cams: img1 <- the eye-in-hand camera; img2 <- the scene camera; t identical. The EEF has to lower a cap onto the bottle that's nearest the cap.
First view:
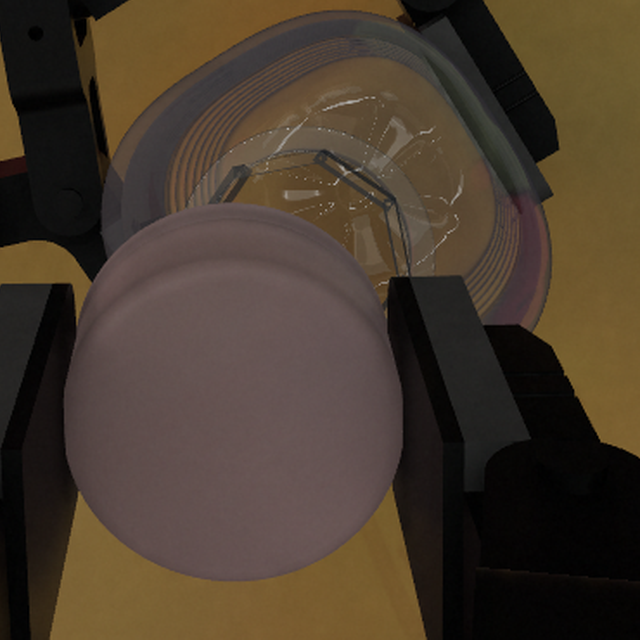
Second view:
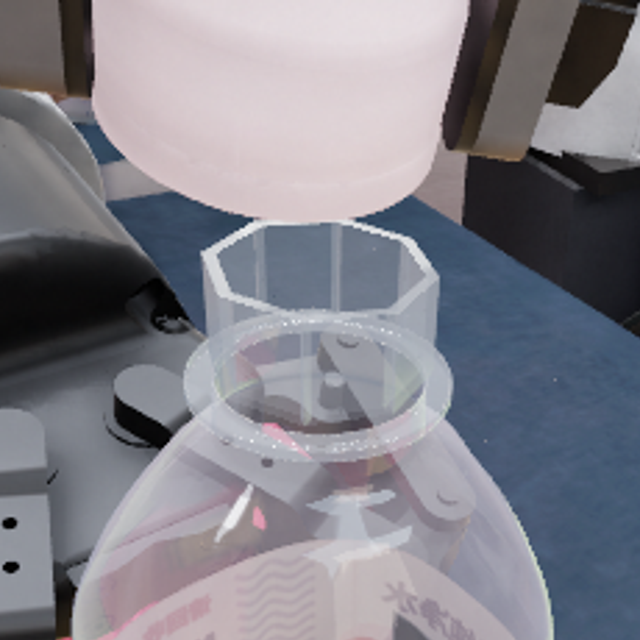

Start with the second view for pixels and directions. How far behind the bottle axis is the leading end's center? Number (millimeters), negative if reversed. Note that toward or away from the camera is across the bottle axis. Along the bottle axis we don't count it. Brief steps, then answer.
Leading end at [272, 112], bottle at [322, 264]
Gap along the axis ≈ 19.9 mm
Pushed straight on, it lands at [278, 294]
Its miss has a component of 31.3 px toward the viewer
Scale that way ≈ 4.21 px/mm
Offset = 31.3 / 4.21 = 7.4 mm
So: -7.4

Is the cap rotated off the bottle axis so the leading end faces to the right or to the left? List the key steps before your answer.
Leading end at [272, 112]
10 mm back along its center line: [282, 18]
If it were straight, that would be at [268, 4]
The difference has a component of 14.5 px to the right
At about 11.48 px/mm, that's 14.5 / 11.48 = 1.3 mm
Its tail end leans asin(1.3 / 10) = 7° that way, so its leading end points to the left
So: Left

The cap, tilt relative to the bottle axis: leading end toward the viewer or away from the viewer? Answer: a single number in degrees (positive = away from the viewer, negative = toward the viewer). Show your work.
If it were straight, the cap would be seen about 71° from end-on
It's seen about 55° from end-on
Its tail end leans 71 - 55 = 16° toward the viewer, so its leading end points away from the viewer
So: 16
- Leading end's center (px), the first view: [232, 353]
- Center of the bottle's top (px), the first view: [296, 265]
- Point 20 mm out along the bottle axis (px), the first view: [281, 281]
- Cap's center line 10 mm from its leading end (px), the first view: [232, 395]
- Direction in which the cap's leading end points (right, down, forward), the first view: [0.02, -0.18, 0.98]
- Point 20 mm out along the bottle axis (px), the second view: [321, 89]
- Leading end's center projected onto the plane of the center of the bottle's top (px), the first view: [252, 329]

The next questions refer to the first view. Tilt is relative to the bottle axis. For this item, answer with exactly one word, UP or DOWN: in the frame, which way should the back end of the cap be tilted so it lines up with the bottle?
UP

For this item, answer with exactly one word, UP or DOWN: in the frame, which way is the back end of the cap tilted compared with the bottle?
DOWN

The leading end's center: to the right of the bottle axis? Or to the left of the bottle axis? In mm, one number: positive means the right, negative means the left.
-5.1

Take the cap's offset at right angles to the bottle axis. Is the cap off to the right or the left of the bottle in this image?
The left
